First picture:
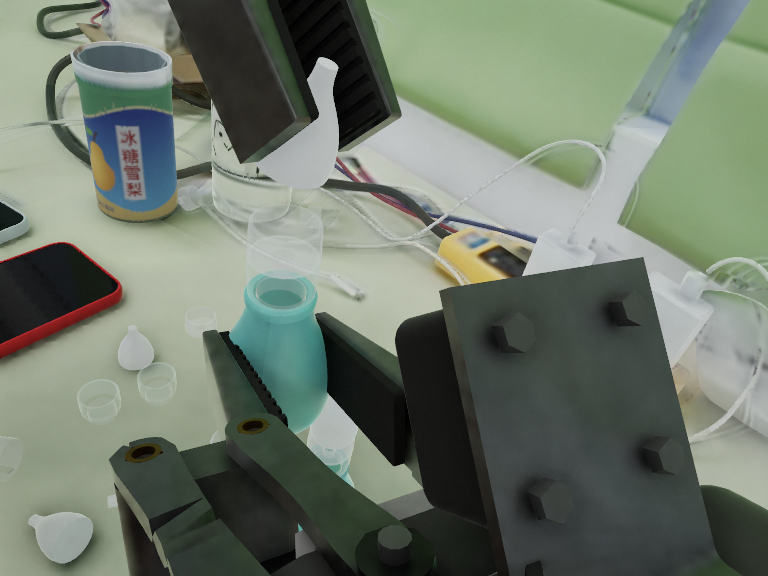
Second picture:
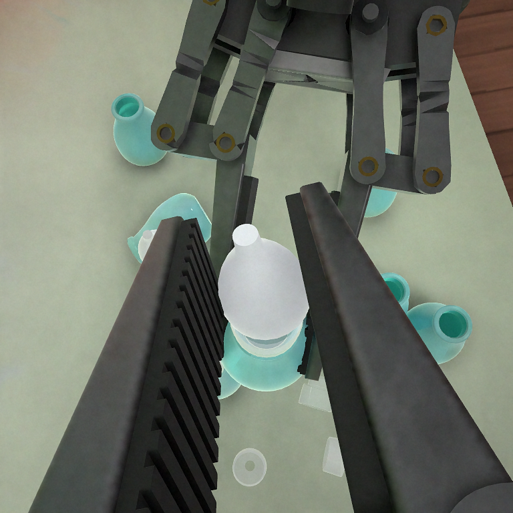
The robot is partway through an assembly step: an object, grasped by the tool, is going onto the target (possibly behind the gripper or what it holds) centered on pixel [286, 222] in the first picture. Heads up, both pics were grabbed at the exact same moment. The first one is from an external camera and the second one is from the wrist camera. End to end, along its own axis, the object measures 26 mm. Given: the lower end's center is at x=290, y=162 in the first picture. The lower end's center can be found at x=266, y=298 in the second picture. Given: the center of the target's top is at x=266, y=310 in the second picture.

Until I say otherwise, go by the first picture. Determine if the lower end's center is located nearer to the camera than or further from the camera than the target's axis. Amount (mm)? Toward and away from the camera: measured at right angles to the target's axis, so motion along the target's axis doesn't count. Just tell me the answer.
0 mm

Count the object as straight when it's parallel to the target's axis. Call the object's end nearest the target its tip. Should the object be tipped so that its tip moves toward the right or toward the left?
Its tip should move toward the right.

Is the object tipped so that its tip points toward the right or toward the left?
Its tip points toward the left.

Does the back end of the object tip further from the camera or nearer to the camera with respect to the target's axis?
Nearer

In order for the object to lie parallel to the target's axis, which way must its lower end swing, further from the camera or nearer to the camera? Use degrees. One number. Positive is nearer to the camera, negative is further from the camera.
+7.5

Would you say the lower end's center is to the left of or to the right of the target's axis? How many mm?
0 mm
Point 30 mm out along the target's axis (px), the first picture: x=296, y=109
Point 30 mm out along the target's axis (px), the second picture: x=265, y=282
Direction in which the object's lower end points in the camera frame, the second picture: [0.16, 0.50, 0.85]
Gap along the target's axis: 17 mm
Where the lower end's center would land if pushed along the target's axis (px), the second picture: x=266, y=312
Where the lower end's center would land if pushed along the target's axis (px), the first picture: x=285, y=221

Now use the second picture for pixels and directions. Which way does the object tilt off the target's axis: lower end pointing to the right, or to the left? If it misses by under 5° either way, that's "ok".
Right

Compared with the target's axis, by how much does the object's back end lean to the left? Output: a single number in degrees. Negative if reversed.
+7.7
